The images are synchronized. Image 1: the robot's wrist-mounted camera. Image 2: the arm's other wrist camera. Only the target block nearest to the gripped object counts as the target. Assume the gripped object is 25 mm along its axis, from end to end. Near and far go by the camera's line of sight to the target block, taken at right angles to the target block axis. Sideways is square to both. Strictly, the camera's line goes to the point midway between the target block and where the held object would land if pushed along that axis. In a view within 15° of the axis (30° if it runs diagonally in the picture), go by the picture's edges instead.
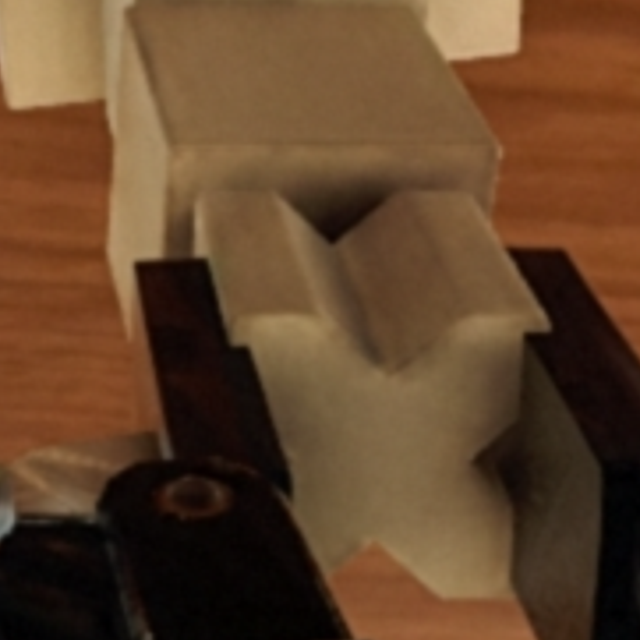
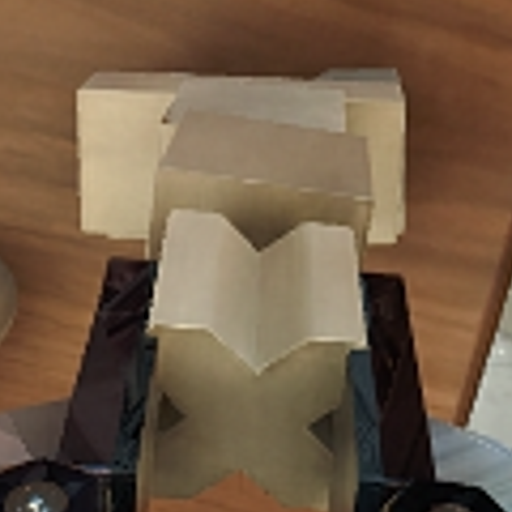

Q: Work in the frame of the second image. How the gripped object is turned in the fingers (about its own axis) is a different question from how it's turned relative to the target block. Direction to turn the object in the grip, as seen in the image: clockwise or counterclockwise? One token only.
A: counterclockwise

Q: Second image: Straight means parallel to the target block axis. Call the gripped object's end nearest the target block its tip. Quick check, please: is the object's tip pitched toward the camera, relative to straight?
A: Yes

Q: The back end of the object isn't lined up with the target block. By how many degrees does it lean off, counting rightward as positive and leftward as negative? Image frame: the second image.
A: +4°
